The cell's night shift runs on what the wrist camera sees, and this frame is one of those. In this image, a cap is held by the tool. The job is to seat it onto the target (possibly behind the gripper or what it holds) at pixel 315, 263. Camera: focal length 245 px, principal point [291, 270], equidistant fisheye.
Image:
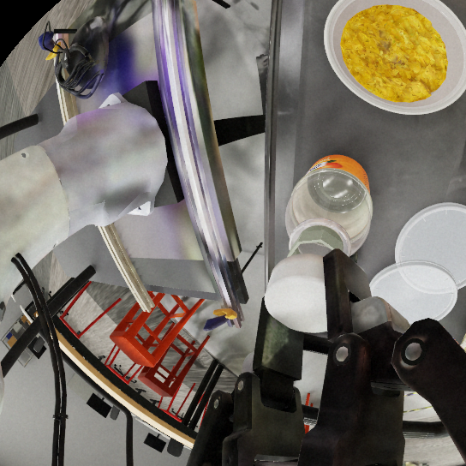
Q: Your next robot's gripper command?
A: Swing the cap's tail end 4° to the left and 4° toward the viewer, pivoting on its leading end. Shift the cap 3.2 mm away from the viewer. Then slide it straight on.

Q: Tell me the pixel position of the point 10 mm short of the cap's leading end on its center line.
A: [306, 302]

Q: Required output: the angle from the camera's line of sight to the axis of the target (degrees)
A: 36°

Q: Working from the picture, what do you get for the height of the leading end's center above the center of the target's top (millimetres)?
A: 20.3 mm

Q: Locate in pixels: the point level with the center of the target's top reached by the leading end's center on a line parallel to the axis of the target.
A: [317, 259]
